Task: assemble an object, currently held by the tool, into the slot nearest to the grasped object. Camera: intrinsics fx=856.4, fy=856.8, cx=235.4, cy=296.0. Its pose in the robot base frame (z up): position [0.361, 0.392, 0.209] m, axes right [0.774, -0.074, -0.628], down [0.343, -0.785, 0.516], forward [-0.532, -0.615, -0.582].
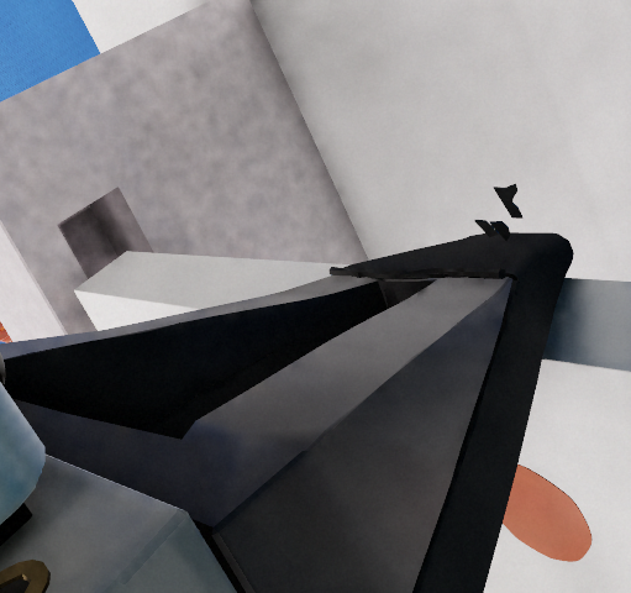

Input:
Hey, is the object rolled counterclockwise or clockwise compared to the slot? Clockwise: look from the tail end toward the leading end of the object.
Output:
counterclockwise
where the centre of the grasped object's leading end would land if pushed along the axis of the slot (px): (136, 364)
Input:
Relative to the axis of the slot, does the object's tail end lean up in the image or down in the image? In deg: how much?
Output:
9° down
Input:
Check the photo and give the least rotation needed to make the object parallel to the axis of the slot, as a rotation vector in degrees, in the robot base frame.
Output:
[-3, 6, 6]
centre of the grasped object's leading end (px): (153, 363)
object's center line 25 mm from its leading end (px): (214, 378)
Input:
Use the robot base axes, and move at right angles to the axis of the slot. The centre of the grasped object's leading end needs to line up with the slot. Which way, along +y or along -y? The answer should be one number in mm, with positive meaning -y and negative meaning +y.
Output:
-9.0
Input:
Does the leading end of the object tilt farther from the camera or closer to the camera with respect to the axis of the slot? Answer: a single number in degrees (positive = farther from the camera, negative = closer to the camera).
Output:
+3
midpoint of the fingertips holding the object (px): (604, 431)
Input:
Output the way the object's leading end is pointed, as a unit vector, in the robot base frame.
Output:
[-0.91, -0.39, -0.12]
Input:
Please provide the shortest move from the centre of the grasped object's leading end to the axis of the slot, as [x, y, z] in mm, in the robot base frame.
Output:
[-5.0, 9.0, -10.2]
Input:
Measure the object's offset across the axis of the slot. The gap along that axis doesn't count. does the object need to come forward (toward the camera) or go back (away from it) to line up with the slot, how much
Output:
back, 3.9 mm
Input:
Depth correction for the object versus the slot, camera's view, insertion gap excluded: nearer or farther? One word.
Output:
farther
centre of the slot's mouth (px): (145, 307)
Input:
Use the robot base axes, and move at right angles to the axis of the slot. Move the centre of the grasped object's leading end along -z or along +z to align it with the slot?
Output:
-z
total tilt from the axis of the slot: 9°
